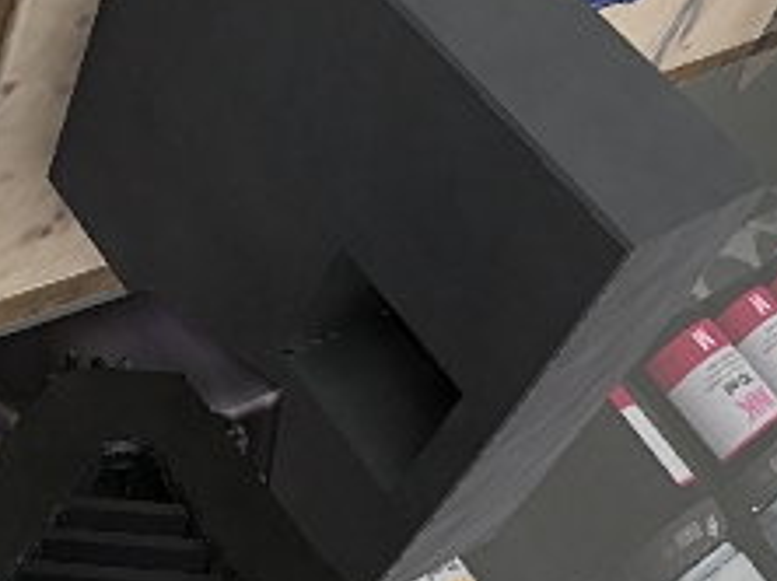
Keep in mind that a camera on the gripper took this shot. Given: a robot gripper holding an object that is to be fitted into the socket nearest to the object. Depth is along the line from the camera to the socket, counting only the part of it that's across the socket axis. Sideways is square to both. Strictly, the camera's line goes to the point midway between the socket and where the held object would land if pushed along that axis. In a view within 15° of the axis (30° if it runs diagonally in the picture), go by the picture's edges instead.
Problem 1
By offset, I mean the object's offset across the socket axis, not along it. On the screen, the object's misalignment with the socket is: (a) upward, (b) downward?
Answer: (a) upward

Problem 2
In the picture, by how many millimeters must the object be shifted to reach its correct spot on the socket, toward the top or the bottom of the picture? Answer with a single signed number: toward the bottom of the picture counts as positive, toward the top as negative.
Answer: +3.4 mm

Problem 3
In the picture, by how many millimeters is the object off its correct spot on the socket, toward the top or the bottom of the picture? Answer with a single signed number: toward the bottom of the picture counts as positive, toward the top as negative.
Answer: -3.4 mm

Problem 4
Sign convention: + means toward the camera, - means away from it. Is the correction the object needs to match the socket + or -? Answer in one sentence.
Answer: The correction is -.

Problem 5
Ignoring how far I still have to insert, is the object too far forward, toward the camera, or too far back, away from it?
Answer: It's too far forward.

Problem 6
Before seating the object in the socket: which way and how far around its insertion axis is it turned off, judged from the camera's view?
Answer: counterclockwise 20.9°
